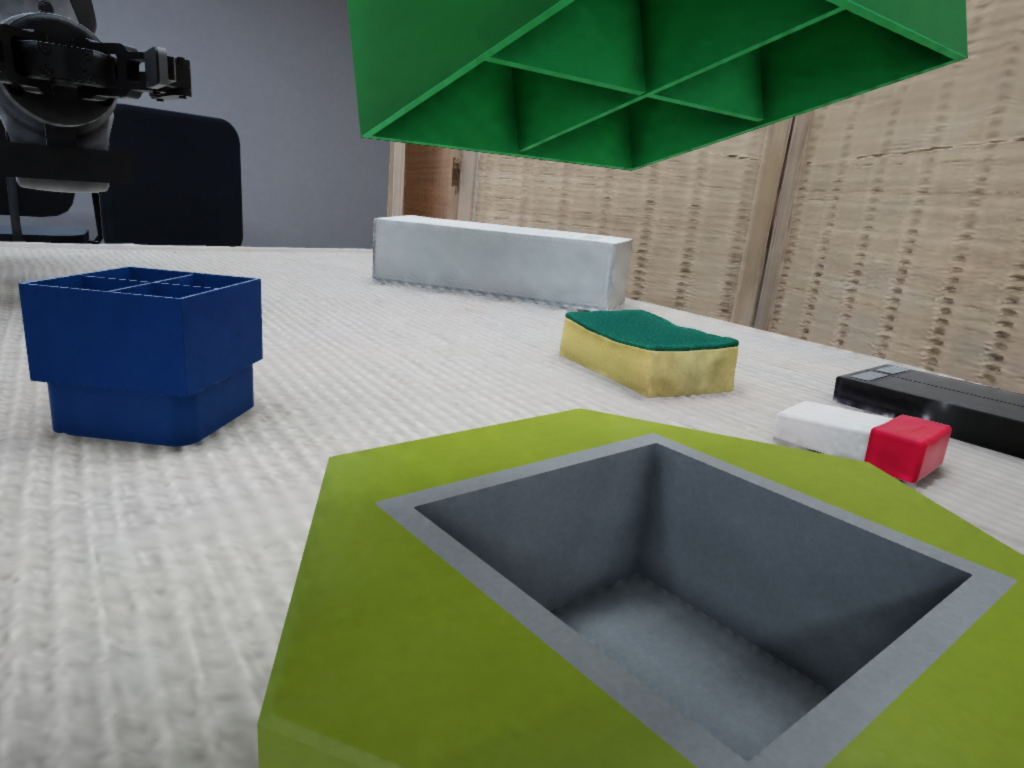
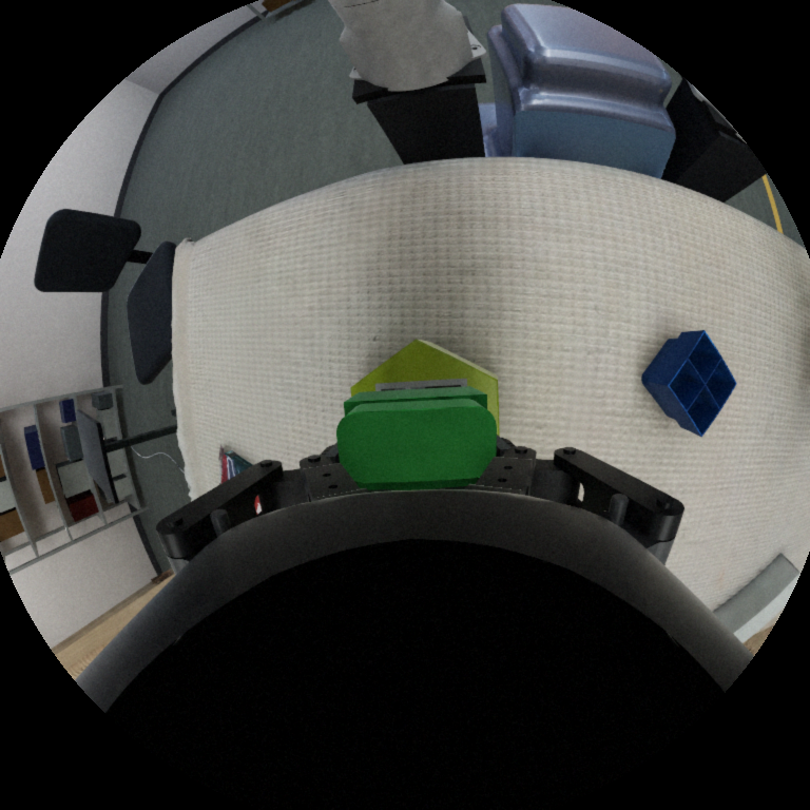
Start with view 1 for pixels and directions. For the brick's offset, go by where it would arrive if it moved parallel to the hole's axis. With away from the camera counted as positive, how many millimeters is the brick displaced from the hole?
3 mm
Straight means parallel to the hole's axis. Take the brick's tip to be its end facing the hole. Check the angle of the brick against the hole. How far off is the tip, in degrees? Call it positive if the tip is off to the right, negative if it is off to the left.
+11.8°
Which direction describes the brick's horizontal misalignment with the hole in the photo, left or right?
Left
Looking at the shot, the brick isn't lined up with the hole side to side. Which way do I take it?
Right
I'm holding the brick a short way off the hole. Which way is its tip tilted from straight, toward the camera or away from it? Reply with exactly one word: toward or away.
toward
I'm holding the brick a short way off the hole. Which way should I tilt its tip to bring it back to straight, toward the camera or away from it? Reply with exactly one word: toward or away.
away
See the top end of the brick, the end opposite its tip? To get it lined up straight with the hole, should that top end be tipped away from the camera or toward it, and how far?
Toward the camera, 9.8 degrees.
